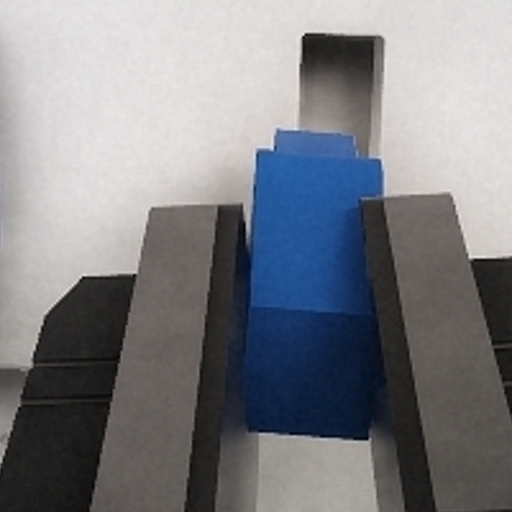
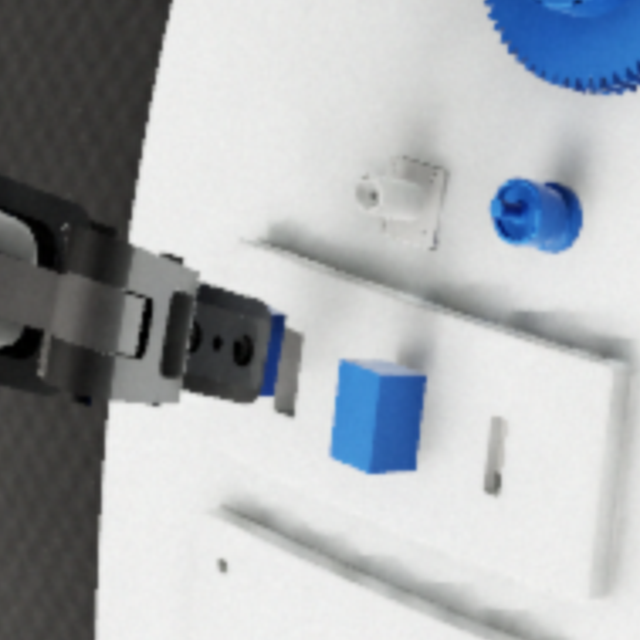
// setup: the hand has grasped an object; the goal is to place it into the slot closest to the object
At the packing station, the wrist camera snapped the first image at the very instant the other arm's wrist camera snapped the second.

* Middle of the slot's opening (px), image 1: (339, 137)
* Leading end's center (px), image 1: (305, 232)
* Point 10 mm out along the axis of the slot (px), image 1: (345, 175)
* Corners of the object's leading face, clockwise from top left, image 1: (275, 128), (354, 135), (333, 332), (258, 326)
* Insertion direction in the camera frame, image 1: [0.01, -0.32, 0.95]
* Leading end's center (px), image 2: (270, 350)
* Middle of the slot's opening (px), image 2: (287, 372)
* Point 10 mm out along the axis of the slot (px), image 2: (258, 371)
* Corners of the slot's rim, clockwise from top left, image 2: (281, 326), (303, 334), (294, 418), (272, 410)
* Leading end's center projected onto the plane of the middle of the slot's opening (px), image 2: (299, 352)
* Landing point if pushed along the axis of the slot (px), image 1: (303, 191)

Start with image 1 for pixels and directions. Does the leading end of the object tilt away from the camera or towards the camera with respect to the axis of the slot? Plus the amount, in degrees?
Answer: 0°

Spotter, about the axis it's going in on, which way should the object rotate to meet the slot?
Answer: Counterclockwise

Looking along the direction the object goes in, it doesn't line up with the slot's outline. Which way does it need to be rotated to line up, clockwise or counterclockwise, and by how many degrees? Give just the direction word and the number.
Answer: counterclockwise 4

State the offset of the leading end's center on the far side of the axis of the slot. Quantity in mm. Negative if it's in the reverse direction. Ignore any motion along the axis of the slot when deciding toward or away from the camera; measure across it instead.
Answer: 5
